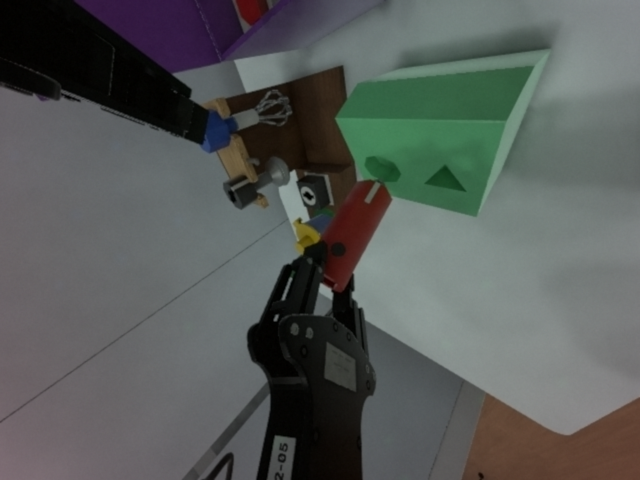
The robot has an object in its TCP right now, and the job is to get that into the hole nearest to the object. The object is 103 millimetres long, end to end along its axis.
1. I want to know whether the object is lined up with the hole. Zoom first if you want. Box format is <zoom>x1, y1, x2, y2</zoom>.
<zoom>280, 110, 450, 280</zoom>
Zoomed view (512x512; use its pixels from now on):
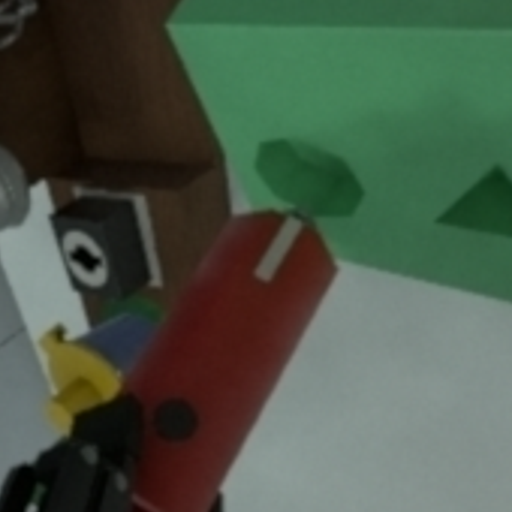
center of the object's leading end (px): (299, 220)
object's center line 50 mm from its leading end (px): (224, 345)
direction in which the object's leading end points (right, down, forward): [0.51, -0.78, 0.35]
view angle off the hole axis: 59 degrees
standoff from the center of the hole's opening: 16.0 mm
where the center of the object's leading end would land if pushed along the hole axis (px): (324, 177)
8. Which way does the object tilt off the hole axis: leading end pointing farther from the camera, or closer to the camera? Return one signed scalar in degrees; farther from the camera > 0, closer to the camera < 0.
14
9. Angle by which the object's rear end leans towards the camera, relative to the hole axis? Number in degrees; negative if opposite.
14
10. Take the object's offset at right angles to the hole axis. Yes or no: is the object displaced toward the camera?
Yes
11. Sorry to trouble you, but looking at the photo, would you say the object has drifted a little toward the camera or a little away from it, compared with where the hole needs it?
toward
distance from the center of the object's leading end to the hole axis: 7.1 mm
